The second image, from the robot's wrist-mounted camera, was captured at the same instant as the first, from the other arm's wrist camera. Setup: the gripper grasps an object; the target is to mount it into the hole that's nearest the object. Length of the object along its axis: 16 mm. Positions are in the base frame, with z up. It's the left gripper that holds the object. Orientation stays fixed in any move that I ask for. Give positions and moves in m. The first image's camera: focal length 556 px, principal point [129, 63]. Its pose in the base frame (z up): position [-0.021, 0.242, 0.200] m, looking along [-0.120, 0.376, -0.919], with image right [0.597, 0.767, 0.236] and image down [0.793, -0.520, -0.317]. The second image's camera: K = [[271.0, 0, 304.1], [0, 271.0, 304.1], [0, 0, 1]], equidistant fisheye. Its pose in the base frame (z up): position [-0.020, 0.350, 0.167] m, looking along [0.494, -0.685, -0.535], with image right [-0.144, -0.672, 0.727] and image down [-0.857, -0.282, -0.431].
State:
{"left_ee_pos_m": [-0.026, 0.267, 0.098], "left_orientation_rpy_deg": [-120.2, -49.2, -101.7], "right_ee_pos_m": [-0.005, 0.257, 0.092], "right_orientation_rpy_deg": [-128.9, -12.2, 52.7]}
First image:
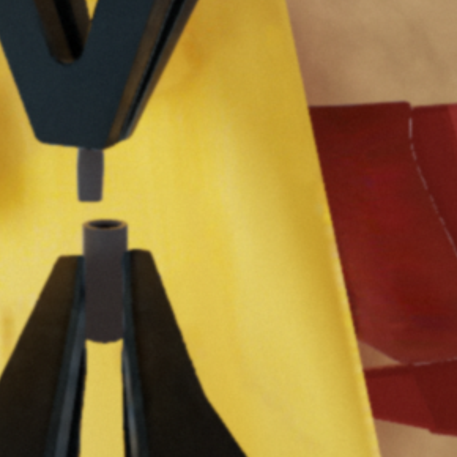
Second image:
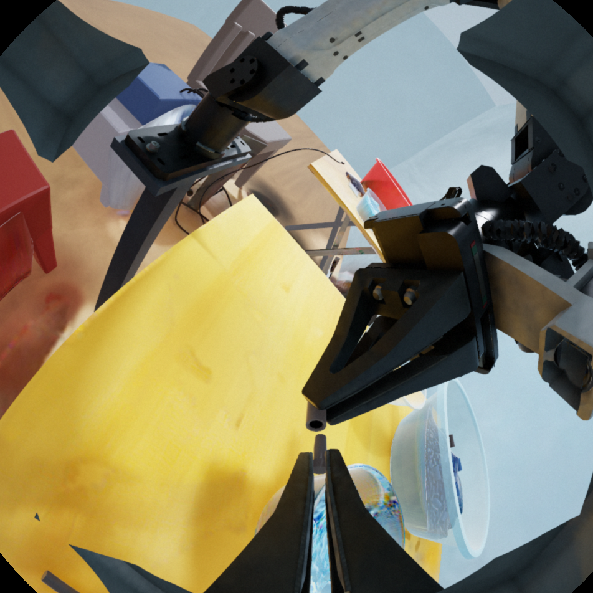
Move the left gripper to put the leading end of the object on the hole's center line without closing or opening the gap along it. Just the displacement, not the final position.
[0.002, 0.002, 0.000]
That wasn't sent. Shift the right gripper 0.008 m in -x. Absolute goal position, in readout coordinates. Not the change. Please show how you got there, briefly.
Now at [-0.005, 0.257, 0.092]
Move by [-0.008, 0.000, 0.000]
x: -0.005 - 0.008 = -0.013
y: 0.257 + 0.000 = 0.257
z: 0.092 + 0.000 = 0.092
=> [-0.013, 0.257, 0.092]
